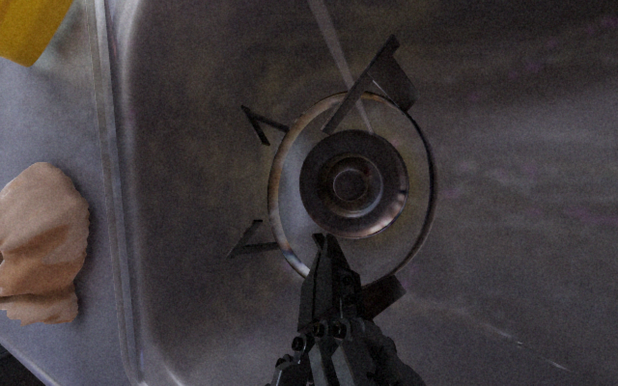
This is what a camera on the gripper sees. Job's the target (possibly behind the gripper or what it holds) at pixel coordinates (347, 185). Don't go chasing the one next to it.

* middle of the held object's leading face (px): [334, 190]
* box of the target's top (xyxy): [308, 141, 394, 227]
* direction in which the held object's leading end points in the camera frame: [0.68, 0.09, 0.73]
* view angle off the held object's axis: 37°
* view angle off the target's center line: 13°
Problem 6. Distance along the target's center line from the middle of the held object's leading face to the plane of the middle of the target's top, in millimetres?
Unclear when looking along the axis: about 41 to 69 mm. A side view would help.
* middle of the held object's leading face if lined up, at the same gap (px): [334, 190]
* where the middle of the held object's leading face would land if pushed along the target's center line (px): [348, 185]
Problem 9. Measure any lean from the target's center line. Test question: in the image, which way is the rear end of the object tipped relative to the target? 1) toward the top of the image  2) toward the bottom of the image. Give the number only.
1
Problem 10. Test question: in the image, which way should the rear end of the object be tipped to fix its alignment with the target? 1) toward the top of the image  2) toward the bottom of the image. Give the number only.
2
